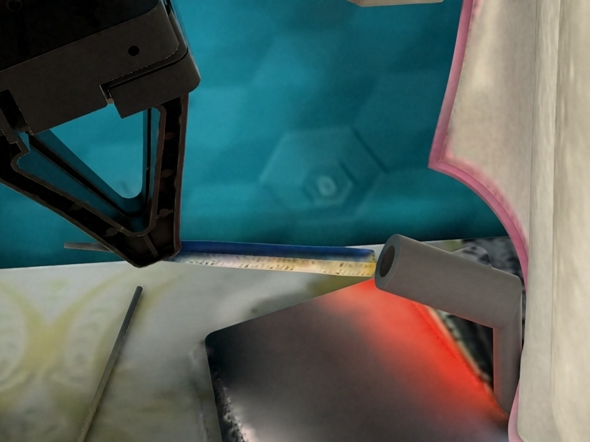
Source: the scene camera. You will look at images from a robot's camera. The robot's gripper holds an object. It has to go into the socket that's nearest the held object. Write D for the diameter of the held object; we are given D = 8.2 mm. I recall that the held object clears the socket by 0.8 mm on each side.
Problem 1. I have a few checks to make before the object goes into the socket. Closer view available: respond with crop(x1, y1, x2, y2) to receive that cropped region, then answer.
crop(270, 170, 420, 320)
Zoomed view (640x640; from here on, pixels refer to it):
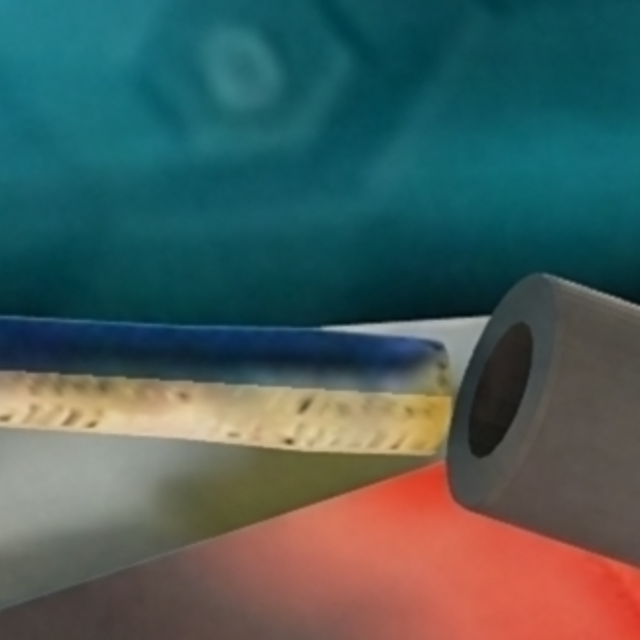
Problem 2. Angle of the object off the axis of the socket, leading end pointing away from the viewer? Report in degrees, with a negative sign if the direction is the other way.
-1
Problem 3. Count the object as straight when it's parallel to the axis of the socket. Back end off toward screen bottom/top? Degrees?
Toward screen bottom, 15°
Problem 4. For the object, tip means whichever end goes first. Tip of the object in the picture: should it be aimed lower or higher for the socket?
lower
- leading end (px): [434, 396]
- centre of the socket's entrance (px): [500, 390]
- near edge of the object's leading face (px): [451, 403]
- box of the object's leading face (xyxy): [416, 338, 452, 455]
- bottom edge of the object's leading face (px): [429, 455]
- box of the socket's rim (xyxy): [468, 322, 532, 457]
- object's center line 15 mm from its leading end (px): [222, 384]
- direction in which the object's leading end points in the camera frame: [0.97, 0.06, 0.25]
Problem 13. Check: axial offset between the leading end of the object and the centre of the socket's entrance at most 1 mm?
no
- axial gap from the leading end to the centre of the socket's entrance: 0.41 cm
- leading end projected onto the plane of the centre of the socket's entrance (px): [488, 415]
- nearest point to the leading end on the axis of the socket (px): [446, 371]
